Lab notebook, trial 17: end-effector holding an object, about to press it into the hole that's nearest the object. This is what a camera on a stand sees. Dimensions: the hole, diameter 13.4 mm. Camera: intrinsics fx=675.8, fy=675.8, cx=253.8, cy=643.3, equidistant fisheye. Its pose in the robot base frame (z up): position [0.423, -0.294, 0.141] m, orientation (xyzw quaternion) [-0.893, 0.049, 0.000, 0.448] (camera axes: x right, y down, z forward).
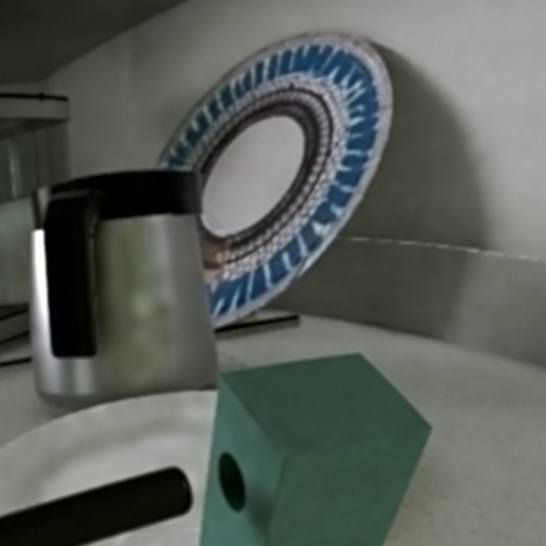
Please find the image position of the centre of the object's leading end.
[185, 488]

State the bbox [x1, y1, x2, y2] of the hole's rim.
[218, 452, 245, 512]

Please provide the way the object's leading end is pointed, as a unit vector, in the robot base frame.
[0.91, 0.41, 0.00]

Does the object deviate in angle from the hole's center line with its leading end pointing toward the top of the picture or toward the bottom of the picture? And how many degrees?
Up, 1°

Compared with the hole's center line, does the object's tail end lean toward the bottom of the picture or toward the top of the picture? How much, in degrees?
Down, 1°

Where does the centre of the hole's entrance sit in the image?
[231, 482]

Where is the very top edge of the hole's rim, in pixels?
[223, 452]

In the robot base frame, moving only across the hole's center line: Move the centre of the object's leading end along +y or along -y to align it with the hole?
+y

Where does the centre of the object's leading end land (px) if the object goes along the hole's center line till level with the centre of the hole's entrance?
[233, 476]

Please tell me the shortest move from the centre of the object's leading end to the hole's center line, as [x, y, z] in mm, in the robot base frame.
[-0.6, 1.3, -1.9]

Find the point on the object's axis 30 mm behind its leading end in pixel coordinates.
[45, 529]

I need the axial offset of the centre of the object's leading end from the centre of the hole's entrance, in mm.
11 mm

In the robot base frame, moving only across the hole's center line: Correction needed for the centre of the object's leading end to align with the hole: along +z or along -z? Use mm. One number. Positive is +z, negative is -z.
-2

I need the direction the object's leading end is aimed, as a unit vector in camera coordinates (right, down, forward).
[0.87, -0.33, 0.37]
